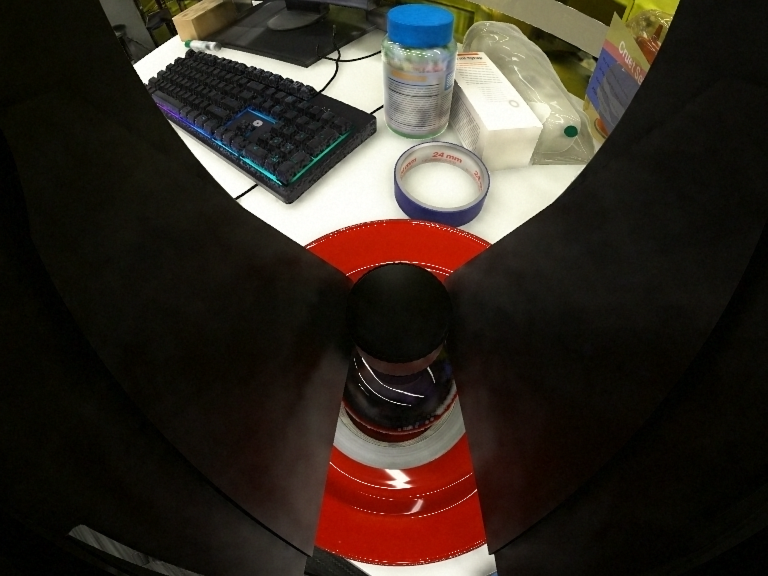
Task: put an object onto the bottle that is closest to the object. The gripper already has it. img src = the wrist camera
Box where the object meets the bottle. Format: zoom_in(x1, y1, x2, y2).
zoom_in(310, 230, 480, 400)
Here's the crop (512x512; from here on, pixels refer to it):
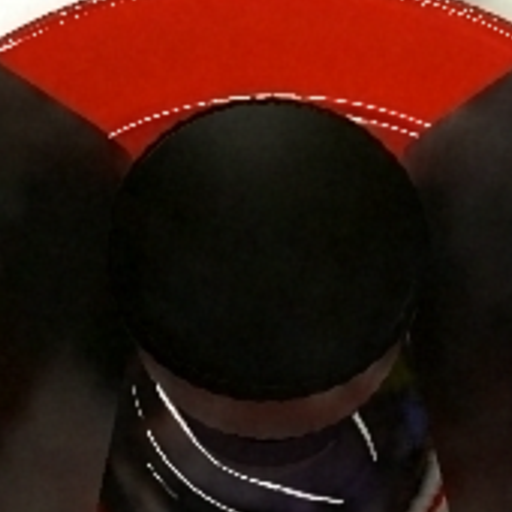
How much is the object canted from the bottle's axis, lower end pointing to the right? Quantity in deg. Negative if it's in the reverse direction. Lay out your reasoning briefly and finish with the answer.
Lower end at (269, 305)
20 mm back along its center line: (268, 236)
If it were straight, that would be at (272, 237)
The difference has a component of 3.1 px to the left
At about 12.59 px/mm, that's 3.1 / 12.59 = 0.2 mm
Its top leans asin(0.2 / 20) = 1° that way, so its lower end points to the right
Answer: 1
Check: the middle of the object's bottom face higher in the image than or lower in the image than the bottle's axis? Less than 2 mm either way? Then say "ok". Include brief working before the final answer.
Lower end at (269, 305), bottle at (267, 373)
Gap along the axis ≈ 19.2 mm
Pushed straight on, it lands at (267, 349)
Its miss has a component of 23.2 px toward the top of the picture
Scale that way ≈ 8.43 px/mm
Offset = 23.2 / 8.43 = 2.8 mm
Answer: higher
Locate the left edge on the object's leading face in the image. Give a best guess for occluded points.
(131, 306)
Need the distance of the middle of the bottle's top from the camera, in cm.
11.9 cm
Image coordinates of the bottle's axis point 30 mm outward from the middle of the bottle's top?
(270, 302)
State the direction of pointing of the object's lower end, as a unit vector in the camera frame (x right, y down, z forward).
[0.04, 0.39, 0.92]
